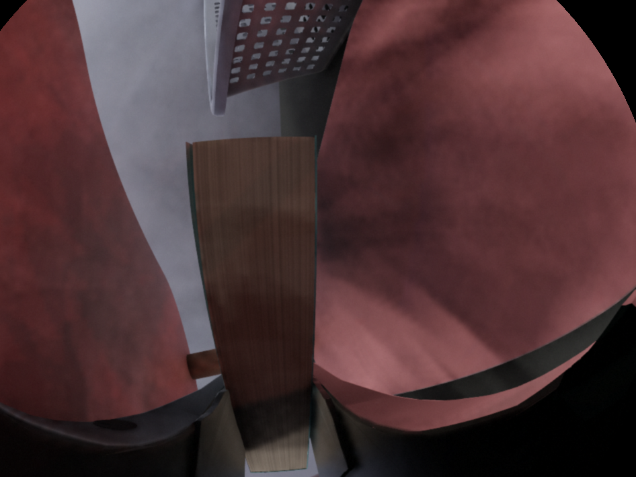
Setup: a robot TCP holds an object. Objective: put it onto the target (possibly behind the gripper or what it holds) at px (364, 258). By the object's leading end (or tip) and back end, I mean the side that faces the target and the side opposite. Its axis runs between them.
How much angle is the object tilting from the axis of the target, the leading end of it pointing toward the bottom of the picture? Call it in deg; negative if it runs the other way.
9
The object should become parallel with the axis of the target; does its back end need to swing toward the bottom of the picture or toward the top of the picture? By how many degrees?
Down, 9 degrees
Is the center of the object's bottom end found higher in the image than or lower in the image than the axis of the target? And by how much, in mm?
Higher, 7.9 mm
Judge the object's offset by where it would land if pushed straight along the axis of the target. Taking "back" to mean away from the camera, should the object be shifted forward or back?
forward
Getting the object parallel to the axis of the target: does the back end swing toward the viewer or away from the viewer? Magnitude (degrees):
Toward, 11 degrees
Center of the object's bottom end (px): [283, 263]
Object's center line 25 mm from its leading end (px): [244, 265]
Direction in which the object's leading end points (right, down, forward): [0.99, -0.05, 0.10]
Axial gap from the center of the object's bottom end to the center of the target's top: 49.8 mm
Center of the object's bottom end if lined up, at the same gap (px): [293, 274]
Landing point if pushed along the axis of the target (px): [350, 249]
